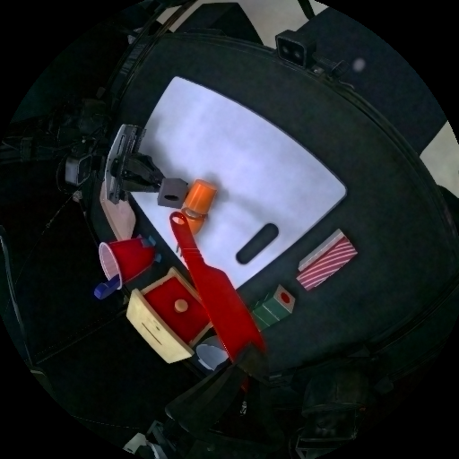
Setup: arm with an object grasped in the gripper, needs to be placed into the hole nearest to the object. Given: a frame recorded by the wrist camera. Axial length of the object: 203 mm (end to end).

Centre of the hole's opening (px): (171, 197)
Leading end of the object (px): (175, 213)
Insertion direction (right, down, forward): [-0.39, -0.61, 0.69]
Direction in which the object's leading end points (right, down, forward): [-0.48, -0.67, 0.57]
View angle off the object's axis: 41°
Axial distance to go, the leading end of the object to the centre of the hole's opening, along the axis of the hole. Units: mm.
Unclear from this far: probably 28 to 55 mm. A closer look would settle it.
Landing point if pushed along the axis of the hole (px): (171, 195)
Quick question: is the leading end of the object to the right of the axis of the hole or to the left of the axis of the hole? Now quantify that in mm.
Left, 0.6 mm
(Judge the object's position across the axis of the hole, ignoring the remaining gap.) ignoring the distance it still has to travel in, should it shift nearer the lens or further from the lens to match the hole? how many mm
further from the lens, 3.6 mm
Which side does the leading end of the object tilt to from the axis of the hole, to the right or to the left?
Left
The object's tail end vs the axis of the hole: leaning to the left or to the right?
Right
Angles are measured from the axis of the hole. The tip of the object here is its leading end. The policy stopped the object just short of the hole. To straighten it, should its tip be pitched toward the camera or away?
Its tip should be pitched away from the camera.
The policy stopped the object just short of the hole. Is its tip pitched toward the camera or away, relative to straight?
Its tip is pitched toward the camera.
